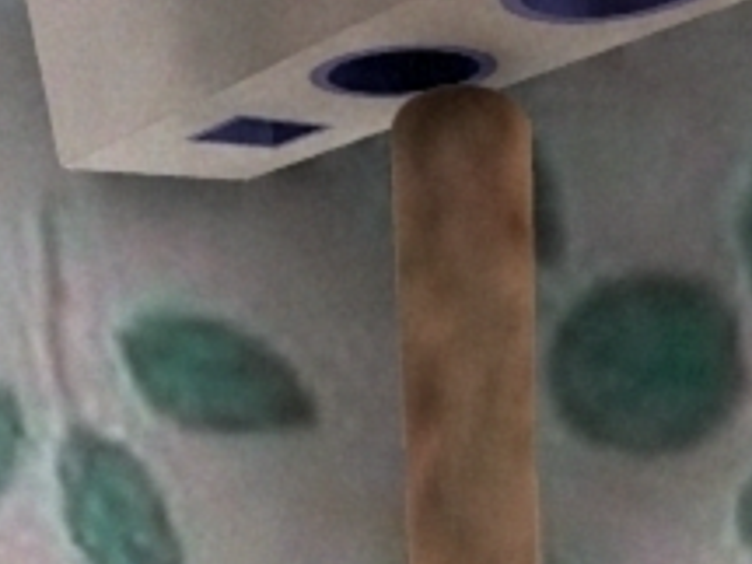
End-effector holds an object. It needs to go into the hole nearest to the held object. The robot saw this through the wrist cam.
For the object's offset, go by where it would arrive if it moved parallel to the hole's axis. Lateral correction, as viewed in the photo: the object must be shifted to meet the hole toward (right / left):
Left
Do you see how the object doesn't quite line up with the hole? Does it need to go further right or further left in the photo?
It needs to go further left.
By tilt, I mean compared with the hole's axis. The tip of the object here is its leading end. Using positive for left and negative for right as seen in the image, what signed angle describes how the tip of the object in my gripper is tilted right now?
-3°
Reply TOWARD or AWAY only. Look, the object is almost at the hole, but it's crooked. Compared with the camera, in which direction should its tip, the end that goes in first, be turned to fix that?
TOWARD
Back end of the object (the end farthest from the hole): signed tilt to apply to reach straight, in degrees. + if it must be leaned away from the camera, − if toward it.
8°
